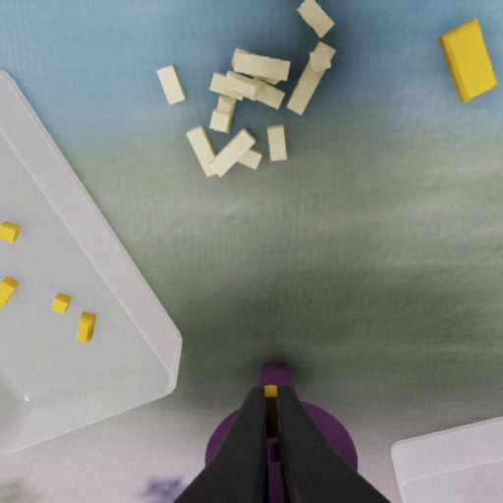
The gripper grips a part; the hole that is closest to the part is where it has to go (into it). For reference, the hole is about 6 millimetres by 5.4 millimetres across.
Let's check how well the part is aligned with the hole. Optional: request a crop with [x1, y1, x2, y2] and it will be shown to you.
[180, 313, 370, 503]
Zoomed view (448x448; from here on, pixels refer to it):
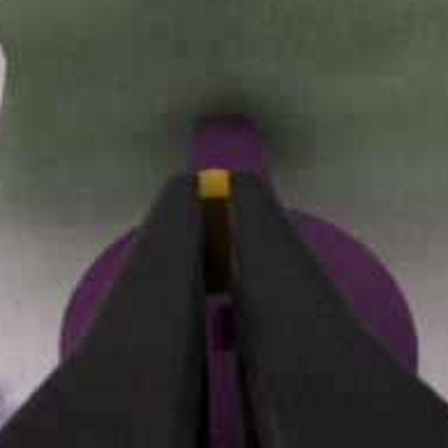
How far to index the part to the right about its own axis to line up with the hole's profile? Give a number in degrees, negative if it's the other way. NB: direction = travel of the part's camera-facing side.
0
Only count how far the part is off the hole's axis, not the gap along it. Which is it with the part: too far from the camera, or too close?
Too close to the camera, 5.2 mm.
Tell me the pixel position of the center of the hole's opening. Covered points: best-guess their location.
(236, 327)
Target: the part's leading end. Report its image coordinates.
(217, 275)
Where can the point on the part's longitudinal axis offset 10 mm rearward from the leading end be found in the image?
(214, 197)
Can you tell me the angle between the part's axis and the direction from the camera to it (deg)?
44°
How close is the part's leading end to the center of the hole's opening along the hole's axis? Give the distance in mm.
13.1 mm
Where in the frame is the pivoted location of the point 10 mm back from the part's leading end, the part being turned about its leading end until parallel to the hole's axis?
(213, 198)
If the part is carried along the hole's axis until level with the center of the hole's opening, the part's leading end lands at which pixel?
(221, 368)
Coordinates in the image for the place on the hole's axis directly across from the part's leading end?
(233, 236)
